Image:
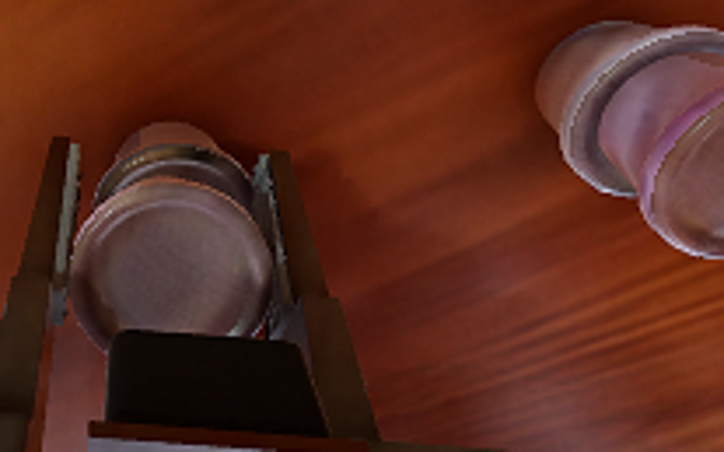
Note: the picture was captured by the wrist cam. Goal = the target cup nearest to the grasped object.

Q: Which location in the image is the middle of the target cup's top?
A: [175, 222]

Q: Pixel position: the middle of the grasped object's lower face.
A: [163, 236]

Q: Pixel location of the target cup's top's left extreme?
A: [92, 231]

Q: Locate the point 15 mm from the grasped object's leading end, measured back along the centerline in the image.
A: [167, 262]

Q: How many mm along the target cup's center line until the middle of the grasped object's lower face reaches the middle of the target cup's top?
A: 5.2 mm

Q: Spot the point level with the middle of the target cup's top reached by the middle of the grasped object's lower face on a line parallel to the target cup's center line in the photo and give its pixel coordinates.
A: [161, 223]

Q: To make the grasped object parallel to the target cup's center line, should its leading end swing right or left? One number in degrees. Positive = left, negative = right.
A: -2

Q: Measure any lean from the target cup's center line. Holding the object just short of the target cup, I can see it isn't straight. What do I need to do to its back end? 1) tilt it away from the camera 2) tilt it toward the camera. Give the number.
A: 1

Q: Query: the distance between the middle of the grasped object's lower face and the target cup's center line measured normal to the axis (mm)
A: 3.5
